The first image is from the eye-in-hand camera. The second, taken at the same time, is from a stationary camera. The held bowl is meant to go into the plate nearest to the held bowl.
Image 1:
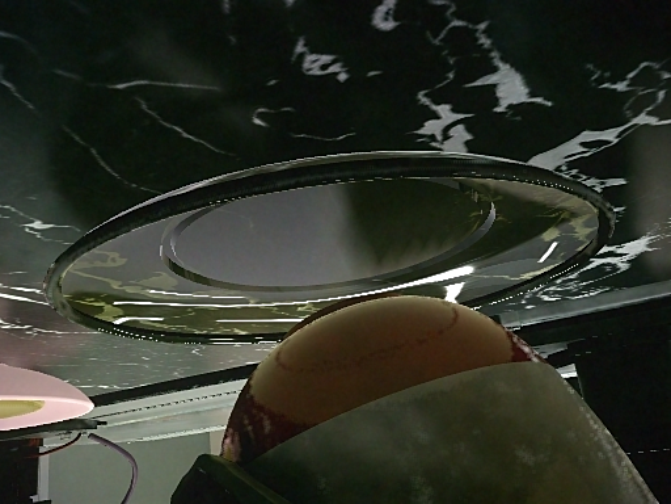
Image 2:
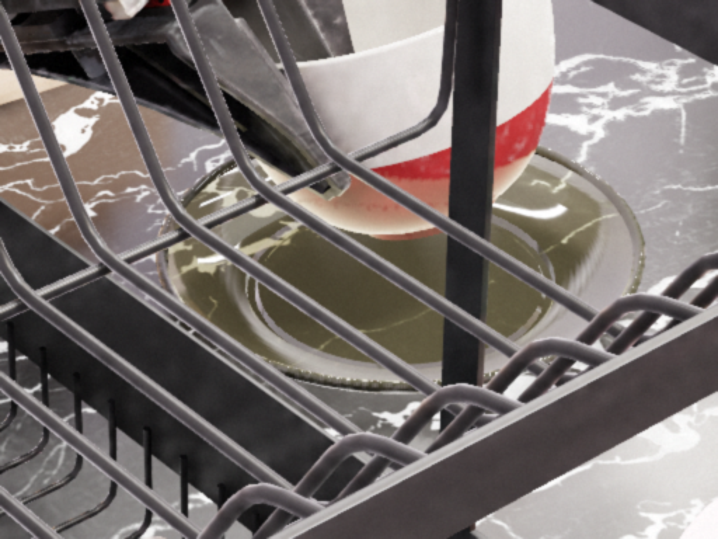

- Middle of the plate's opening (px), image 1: [335, 291]
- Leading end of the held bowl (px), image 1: [346, 331]
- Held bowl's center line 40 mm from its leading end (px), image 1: [394, 458]
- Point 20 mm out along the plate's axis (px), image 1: [344, 358]
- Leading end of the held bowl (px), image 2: [430, 208]
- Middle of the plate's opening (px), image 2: [400, 242]
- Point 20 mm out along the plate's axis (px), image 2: [400, 189]
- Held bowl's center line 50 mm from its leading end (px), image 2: [390, 64]
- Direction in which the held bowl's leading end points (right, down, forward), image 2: [0.26, 0.89, 0.38]
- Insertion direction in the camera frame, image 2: [0.01, 0.84, 0.55]
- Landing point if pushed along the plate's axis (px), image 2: [430, 236]
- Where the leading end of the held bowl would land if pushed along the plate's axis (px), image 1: [342, 298]
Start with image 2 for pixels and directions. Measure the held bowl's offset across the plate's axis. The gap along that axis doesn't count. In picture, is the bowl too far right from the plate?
Yes
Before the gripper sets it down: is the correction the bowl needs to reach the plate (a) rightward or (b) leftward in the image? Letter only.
b
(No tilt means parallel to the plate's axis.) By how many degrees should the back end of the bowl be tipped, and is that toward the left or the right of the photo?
15°, toward the right.
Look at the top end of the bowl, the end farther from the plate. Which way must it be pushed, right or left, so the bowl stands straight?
Right
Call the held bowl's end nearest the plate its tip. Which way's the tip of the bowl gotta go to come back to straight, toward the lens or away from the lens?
Away
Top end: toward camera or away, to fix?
toward
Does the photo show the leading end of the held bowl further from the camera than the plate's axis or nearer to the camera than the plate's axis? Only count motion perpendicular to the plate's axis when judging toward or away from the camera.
Further
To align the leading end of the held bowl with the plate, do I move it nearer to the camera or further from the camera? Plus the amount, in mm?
Nearer, 3.8 mm
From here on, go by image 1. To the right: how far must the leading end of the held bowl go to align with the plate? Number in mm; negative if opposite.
-1.7
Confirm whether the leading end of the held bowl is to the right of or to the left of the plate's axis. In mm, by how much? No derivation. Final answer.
Right, 1.7 mm
